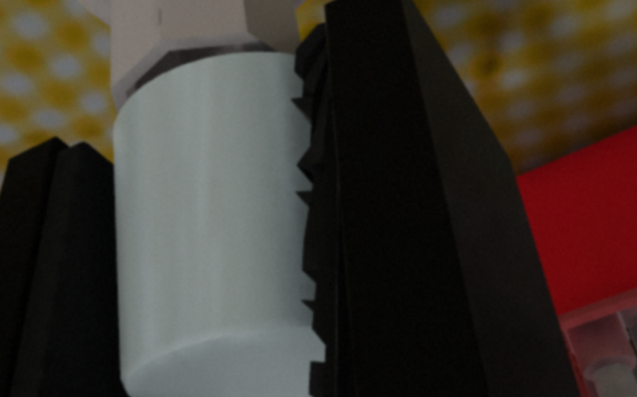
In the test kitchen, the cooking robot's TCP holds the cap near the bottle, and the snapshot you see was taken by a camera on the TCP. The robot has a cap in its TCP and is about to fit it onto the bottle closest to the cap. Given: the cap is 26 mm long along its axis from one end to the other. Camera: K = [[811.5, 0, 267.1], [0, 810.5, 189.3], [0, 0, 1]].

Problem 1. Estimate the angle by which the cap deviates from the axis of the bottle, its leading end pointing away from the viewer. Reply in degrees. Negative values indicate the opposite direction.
-8
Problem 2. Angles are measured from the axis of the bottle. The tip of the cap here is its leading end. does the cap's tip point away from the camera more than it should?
no
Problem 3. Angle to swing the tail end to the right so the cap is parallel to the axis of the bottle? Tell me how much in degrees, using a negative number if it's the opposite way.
0
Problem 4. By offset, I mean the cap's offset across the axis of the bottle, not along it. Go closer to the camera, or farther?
Closer.
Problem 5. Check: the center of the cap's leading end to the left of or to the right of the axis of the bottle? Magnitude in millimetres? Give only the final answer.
right, 2.8 mm
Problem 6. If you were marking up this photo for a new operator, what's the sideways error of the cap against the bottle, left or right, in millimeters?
Right, 2.8 mm
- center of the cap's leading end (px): (242, 129)
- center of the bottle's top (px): (211, 106)
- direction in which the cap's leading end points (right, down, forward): [-0.12, -0.87, 0.48]
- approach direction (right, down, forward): [-0.11, -0.80, 0.59]
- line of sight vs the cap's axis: 57°
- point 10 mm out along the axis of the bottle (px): (219, 184)
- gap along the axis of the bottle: 1.9 mm
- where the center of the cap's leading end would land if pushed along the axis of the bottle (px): (240, 115)
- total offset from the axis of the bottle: 3.3 mm
